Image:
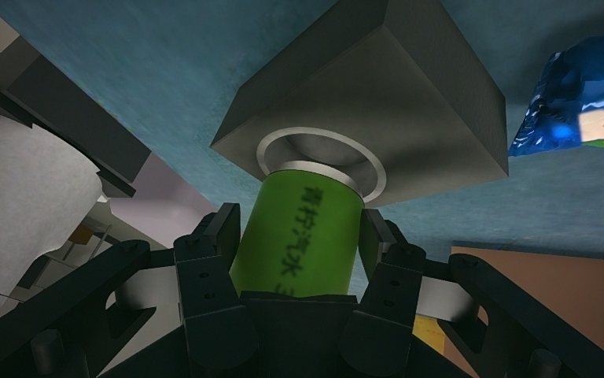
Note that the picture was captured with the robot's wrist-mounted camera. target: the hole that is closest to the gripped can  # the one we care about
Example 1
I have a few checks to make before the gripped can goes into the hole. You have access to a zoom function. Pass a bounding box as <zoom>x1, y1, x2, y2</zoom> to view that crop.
<zoom>210, 110, 440, 340</zoom>
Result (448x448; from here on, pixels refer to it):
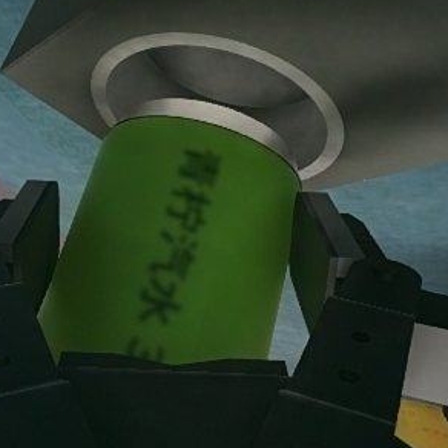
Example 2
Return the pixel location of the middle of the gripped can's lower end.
(207, 148)
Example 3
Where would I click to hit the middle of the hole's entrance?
(213, 121)
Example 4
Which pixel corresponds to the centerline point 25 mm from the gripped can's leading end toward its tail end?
(183, 232)
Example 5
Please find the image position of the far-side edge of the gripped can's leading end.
(197, 182)
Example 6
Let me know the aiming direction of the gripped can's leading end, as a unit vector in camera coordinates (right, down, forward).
[0.27, -0.86, 0.43]
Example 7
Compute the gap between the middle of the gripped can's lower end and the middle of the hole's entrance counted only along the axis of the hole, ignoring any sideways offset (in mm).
2.4
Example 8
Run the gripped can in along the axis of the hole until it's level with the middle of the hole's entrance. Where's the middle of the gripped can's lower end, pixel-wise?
(209, 141)
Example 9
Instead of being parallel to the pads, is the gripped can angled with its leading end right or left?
Right
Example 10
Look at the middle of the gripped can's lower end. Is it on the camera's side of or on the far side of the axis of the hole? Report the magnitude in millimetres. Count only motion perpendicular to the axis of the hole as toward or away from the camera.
10.4 mm to the far side
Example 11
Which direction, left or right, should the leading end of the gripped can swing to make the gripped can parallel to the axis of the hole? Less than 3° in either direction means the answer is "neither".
neither
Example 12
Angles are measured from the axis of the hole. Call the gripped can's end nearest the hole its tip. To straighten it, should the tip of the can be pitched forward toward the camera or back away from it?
The tip should be pitched back away from the camera.
